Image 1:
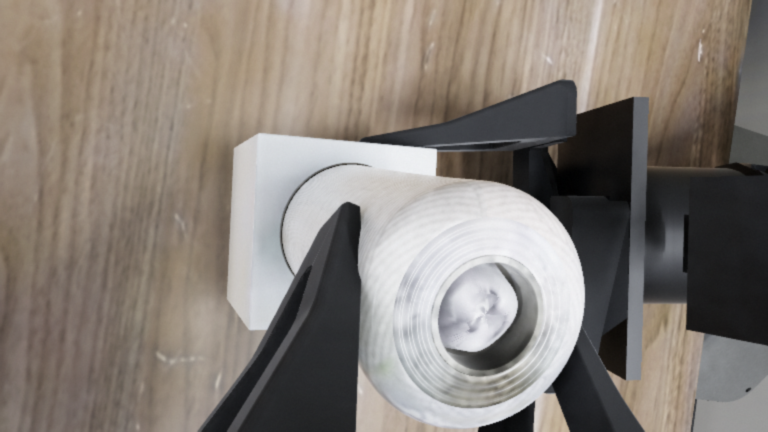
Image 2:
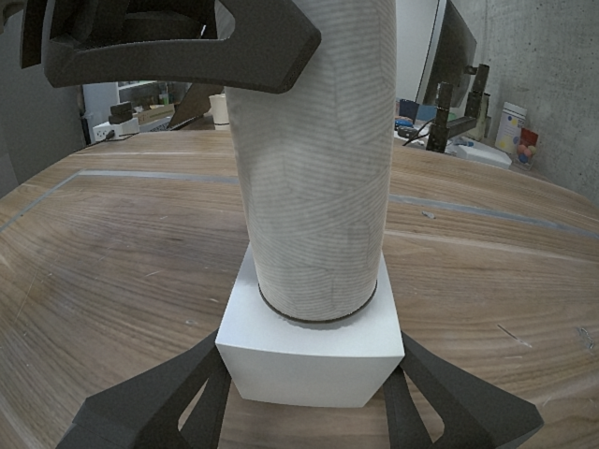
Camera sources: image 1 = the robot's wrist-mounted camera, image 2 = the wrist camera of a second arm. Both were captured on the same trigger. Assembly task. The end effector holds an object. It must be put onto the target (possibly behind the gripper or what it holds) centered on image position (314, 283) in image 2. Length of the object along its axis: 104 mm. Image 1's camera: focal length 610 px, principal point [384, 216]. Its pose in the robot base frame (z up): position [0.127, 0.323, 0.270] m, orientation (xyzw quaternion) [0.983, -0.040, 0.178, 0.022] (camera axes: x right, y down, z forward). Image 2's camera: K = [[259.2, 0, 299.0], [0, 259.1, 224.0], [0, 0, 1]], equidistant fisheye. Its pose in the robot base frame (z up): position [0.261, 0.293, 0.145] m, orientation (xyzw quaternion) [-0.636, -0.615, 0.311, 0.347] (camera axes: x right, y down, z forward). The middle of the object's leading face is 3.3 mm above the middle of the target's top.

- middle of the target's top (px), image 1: [348, 234]
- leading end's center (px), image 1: [349, 232]
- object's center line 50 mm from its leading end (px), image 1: [395, 260]
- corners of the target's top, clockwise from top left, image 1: [257, 131], [438, 148], [429, 327], [247, 331]
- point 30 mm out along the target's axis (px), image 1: [377, 240]
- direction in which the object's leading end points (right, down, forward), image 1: [-0.30, -0.12, 0.95]
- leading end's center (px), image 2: [317, 276]
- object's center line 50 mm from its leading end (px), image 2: [313, 153]
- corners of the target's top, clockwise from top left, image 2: [253, 230], [380, 239], [406, 356], [213, 342]
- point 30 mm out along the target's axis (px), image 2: [320, 222]
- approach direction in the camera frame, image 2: [-0.03, 0.82, 0.57]
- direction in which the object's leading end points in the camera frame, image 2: [0.06, 0.85, 0.52]
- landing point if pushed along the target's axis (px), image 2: [317, 282]
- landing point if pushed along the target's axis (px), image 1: [346, 232]

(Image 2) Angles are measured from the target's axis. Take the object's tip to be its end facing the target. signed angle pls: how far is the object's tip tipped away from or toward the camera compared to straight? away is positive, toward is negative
-3°

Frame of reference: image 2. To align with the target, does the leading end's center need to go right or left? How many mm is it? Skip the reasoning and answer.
left, 1 mm

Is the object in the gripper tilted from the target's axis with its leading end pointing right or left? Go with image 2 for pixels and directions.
right

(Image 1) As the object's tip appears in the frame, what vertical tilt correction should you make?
Tip tilted down

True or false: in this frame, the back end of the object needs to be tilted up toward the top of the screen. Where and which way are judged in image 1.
True
